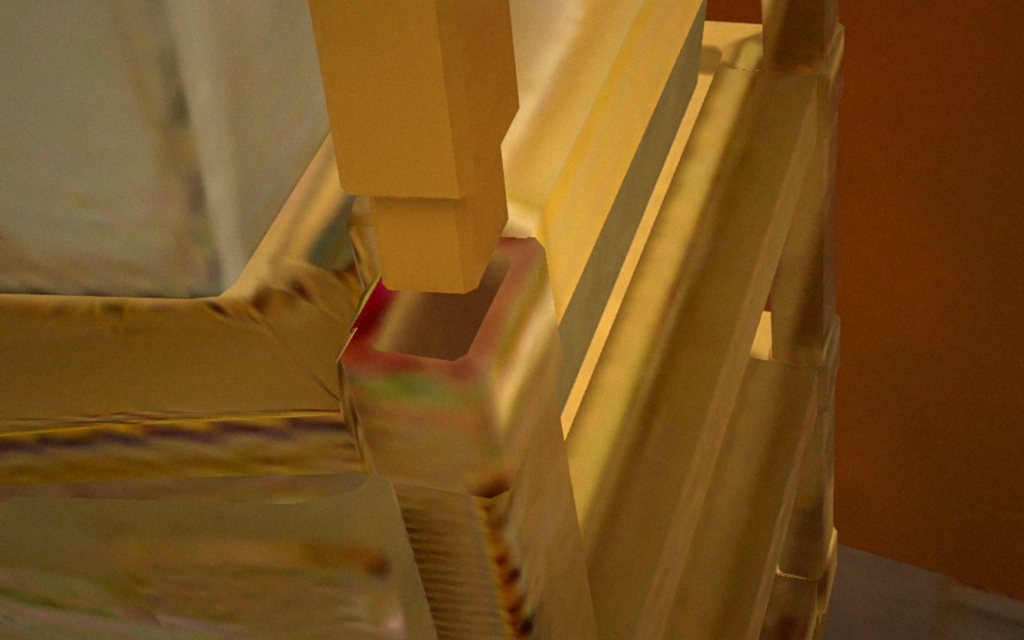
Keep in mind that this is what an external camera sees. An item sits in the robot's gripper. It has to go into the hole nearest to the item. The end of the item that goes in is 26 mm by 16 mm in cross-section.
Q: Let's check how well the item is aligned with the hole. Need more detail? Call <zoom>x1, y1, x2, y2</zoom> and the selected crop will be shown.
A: <zoom>160, 0, 690, 530</zoom>
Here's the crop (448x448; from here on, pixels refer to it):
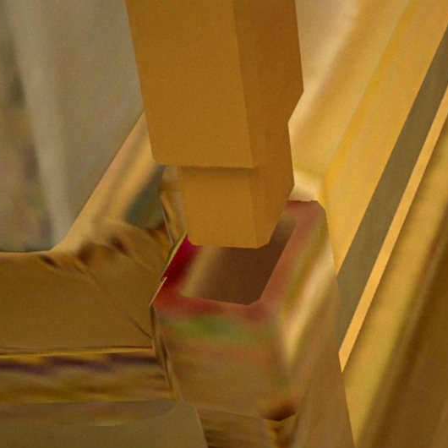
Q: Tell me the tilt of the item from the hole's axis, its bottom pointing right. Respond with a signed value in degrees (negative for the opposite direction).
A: -4
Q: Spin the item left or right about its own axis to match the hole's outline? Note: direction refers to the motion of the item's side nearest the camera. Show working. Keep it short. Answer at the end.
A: Across its bottom, its midline runs from [204, 209] to [281, 213]
Matched to the hole, that would run from [206, 207] to [280, 215]
So it's rolled about 7° right
Answer: left
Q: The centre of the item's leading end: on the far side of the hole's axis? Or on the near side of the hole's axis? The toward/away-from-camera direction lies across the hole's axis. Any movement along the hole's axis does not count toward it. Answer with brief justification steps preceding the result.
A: Bottom at [243, 211], hole at [239, 253]
Gap along the axis ≈ 5.0 mm
Pushed straight in, it lands at [247, 230]
Its miss has a component of 21.1 px to the far side
Scale that way ≈ 3.25 px/mm
Offset = 21.1 / 3.25 = 6.5 mm
Answer: far side
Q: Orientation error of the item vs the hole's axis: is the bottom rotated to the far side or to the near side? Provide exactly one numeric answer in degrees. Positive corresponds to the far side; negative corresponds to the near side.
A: -9
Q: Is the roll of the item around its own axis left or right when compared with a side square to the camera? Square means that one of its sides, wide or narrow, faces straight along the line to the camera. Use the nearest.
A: left
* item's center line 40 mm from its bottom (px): [217, 23]
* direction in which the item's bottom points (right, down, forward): [0.09, 0.83, 0.55]
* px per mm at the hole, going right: 5.1
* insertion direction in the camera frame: [0.14, 0.73, 0.67]
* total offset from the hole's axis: 7.0 mm
